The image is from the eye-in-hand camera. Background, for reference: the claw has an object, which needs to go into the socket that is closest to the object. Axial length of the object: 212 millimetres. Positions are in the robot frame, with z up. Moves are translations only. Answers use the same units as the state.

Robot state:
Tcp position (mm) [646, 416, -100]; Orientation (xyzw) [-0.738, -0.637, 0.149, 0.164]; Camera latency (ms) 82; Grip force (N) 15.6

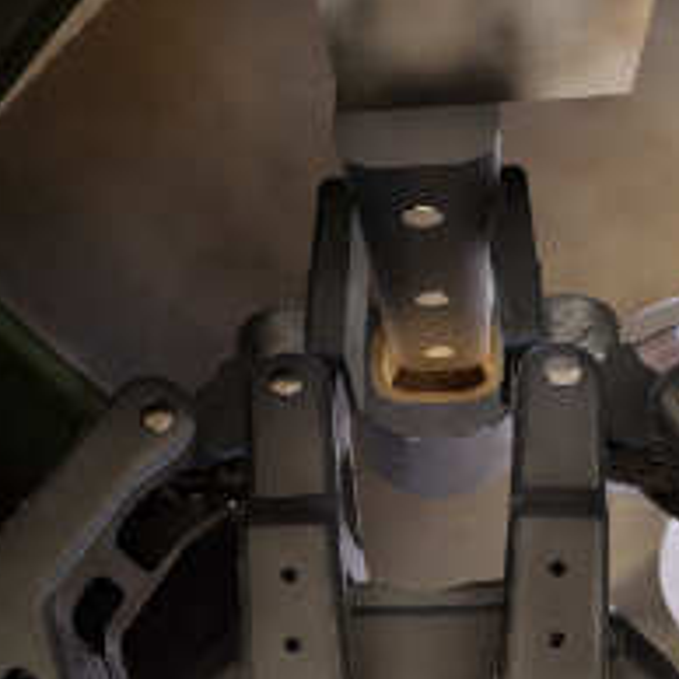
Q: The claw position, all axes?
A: [646, 416, -100]
